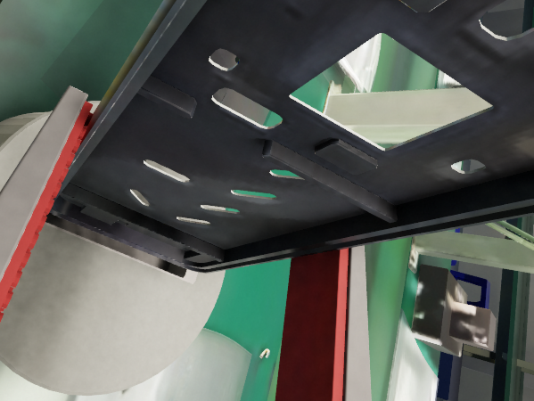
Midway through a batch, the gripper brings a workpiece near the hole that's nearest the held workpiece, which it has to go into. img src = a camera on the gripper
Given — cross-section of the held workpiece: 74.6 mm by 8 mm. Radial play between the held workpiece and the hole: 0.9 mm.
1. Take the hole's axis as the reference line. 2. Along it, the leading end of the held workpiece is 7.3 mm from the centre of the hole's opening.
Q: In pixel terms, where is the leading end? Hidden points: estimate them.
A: (126, 234)
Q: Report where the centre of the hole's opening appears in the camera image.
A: (117, 238)
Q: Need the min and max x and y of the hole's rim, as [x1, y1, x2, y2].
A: [29, 192, 190, 278]
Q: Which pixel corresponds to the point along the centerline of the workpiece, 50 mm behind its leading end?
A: (173, 210)
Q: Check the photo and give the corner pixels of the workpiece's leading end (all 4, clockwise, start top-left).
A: (54, 194), (197, 254), (192, 272), (46, 212)
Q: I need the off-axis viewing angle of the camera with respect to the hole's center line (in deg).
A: 25°
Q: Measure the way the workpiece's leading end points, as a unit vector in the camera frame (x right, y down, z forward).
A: [-0.43, 0.32, 0.84]
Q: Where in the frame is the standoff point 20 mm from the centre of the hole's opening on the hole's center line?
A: (139, 239)
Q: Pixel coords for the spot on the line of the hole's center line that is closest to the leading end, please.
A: (125, 239)
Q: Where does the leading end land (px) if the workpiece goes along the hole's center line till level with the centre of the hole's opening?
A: (119, 234)
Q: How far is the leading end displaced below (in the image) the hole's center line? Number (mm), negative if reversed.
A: -2
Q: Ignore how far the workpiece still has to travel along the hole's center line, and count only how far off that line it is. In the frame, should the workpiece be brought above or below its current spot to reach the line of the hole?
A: Below
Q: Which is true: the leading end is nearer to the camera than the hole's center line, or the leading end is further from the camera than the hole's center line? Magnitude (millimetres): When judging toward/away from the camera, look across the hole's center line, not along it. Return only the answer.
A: 0 mm
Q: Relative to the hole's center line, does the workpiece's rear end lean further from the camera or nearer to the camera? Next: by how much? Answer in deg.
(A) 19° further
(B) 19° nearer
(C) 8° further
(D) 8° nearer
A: D
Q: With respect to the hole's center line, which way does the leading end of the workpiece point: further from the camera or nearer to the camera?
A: further
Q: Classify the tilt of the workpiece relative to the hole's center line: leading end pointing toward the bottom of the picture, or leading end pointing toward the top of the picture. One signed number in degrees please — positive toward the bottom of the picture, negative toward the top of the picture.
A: 9
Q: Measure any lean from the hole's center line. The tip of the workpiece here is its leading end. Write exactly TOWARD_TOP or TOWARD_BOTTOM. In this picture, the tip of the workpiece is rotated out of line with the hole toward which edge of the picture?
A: TOWARD_BOTTOM
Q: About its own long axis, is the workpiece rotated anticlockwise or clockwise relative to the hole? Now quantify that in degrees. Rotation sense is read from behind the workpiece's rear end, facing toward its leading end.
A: clockwise, 1°
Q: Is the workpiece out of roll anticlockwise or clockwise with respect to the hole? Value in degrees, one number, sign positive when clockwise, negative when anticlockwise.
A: 1
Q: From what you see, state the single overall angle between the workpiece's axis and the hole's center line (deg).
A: 12°
